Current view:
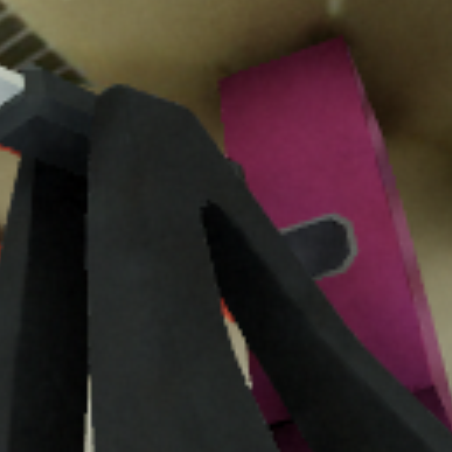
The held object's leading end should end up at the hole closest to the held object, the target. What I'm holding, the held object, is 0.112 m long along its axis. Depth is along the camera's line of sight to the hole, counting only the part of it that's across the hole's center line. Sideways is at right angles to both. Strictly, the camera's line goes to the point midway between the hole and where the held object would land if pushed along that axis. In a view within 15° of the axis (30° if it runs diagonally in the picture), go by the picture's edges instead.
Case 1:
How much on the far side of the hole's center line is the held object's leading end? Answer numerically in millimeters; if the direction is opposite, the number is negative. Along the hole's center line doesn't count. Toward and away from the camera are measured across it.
-2

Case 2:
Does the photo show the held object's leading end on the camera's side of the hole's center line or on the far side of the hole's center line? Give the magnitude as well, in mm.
2 mm to the camera's side

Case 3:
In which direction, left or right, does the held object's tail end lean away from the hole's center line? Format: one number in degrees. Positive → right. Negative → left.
-20.2

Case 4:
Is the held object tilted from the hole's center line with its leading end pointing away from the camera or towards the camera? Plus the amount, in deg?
11.0° away

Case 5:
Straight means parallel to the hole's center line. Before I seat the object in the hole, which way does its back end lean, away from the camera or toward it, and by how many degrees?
Toward the camera, by 11.0 degrees.

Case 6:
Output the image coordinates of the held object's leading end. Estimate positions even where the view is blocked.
(223, 193)

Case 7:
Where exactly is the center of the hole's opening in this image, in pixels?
(308, 250)

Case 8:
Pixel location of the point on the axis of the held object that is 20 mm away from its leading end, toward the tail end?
(121, 150)

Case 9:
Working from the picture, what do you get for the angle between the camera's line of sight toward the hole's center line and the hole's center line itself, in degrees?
37.8

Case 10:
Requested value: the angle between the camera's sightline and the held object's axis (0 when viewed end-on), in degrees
39.0

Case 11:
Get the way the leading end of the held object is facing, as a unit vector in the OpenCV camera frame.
[0.57, 0.26, 0.78]

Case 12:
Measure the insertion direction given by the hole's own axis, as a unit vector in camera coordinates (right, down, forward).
[0.37, 0.60, 0.71]

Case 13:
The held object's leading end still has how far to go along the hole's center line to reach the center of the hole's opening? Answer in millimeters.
22 mm

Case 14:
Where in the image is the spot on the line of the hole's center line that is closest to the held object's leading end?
(257, 161)
